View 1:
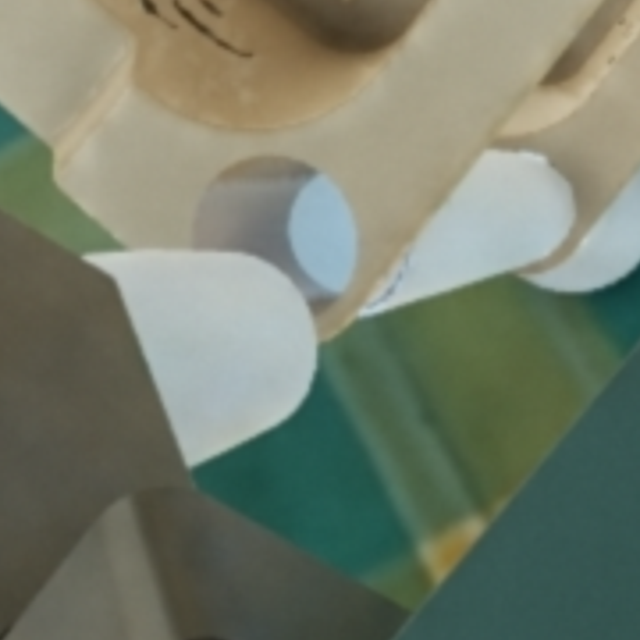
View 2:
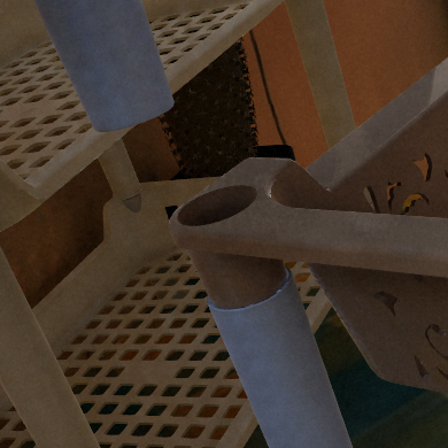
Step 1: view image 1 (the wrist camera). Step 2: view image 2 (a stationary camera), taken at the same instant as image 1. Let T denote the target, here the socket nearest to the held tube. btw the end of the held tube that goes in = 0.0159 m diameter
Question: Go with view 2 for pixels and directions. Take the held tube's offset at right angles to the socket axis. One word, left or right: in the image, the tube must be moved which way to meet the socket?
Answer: right

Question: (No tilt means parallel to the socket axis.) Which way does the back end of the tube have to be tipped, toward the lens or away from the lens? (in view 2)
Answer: Toward the lens

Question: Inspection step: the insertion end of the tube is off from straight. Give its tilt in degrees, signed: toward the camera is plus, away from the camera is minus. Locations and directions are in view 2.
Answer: 5°
